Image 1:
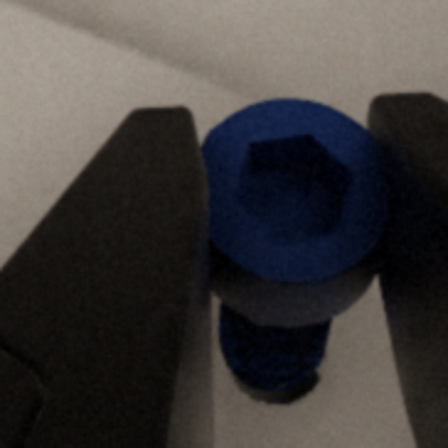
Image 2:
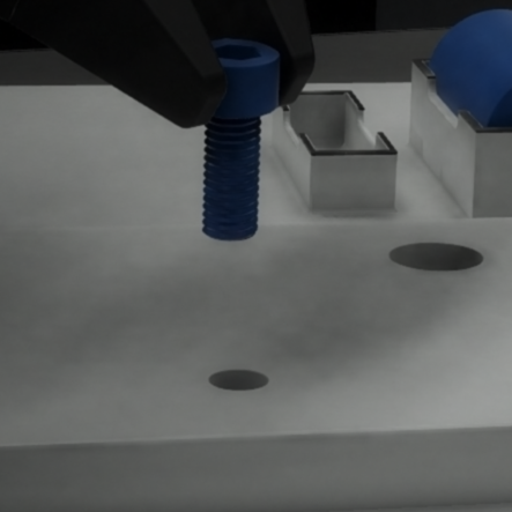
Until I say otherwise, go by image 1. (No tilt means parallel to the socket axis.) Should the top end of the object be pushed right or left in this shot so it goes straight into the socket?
Left.
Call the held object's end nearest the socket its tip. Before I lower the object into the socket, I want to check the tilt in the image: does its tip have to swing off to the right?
Yes
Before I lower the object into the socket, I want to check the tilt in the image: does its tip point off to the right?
No
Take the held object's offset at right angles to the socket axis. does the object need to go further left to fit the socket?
no
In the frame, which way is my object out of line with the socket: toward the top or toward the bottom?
bottom
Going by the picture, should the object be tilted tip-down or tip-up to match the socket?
tip-up
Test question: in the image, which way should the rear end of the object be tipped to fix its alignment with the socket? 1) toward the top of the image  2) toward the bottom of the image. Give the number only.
2
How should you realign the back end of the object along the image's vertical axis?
Tilt it down
